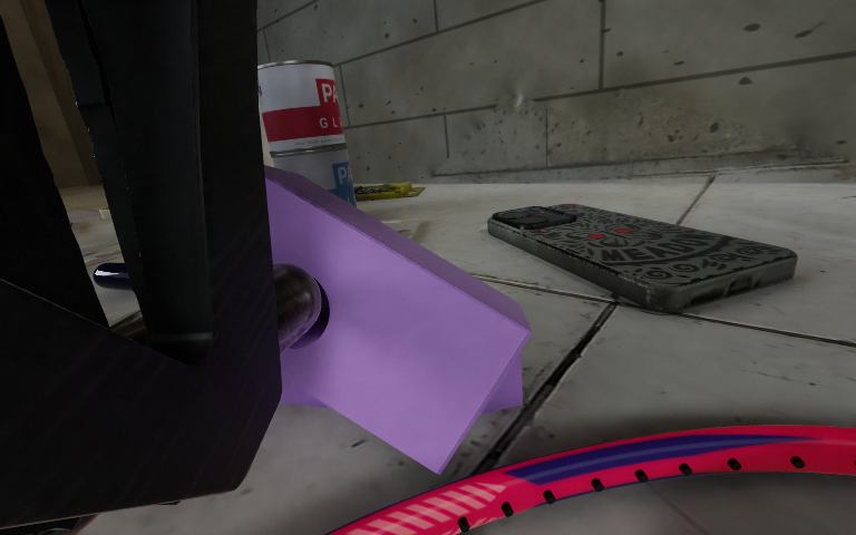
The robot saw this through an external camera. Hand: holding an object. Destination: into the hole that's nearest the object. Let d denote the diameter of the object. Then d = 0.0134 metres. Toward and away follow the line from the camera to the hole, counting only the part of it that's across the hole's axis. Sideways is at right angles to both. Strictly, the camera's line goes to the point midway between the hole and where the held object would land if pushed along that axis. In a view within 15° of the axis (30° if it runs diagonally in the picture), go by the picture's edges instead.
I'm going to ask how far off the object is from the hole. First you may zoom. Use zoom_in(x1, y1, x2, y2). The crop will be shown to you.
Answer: zoom_in(190, 160, 440, 410)
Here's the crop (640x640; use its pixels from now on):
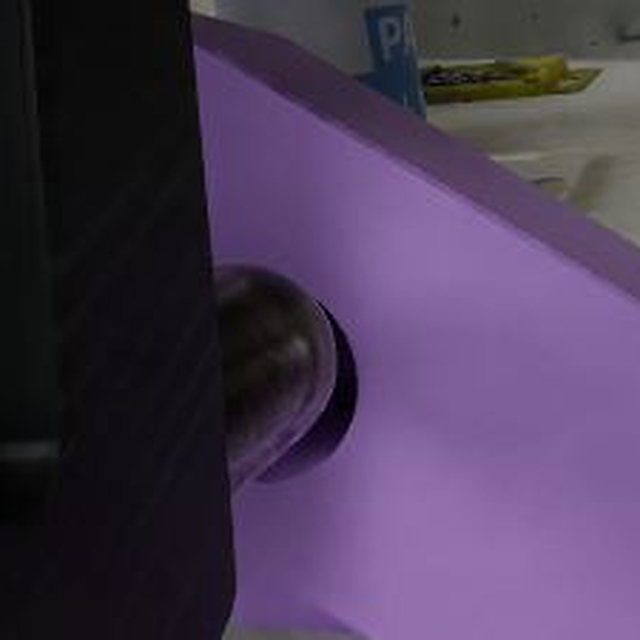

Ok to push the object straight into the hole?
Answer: Not yet. Tilt the object's rear end 6° toward the top of the picture and 3° nearer to the camera, pivoting on its leading end. Move the object 2.4 mm toward the bottom of the picture and 6.8 mm further from the camera. Then push it straight in.
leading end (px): (263, 343)
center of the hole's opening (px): (257, 380)
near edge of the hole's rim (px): (348, 342)
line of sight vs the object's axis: 32°
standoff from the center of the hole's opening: 9.3 mm
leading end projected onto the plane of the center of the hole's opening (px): (318, 322)
